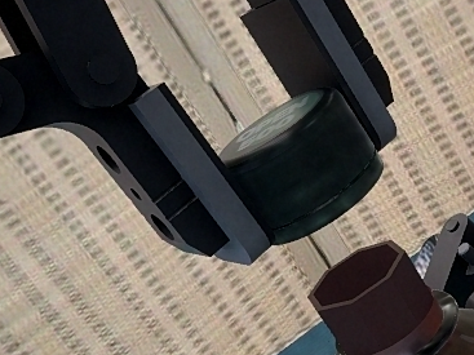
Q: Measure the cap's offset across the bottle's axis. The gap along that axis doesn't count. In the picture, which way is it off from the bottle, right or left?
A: right

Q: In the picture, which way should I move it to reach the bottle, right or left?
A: left

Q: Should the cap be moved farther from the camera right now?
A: Yes

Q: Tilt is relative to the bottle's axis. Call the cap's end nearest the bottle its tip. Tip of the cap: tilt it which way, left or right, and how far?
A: 2° to the left

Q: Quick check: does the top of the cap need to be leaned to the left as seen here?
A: No.
